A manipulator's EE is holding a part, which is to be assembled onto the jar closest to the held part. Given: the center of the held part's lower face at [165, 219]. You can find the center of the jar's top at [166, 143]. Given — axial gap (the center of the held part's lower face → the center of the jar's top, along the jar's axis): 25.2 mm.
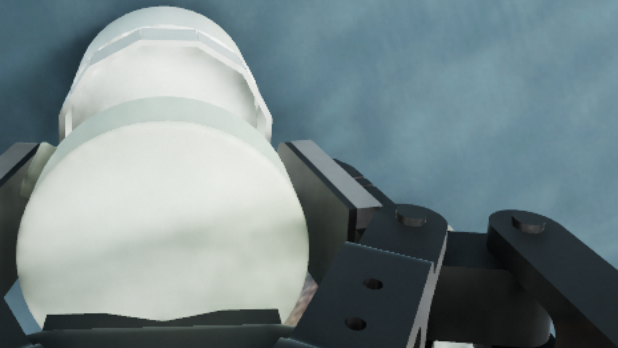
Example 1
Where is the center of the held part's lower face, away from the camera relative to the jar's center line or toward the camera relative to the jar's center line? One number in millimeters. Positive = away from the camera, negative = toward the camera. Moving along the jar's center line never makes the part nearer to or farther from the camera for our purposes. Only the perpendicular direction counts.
7
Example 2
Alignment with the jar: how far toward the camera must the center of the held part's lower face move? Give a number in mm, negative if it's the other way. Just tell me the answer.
7
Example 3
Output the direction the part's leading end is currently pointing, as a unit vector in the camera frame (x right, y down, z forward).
[-0.07, -0.25, 0.96]
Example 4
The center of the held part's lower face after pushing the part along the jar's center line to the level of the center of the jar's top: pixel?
[163, 169]
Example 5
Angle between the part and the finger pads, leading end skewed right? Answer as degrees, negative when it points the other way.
-0.2
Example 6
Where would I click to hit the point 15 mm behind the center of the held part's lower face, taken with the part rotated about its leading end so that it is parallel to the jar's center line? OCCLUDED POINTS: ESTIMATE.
[166, 258]
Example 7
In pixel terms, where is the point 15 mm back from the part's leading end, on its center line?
[165, 258]
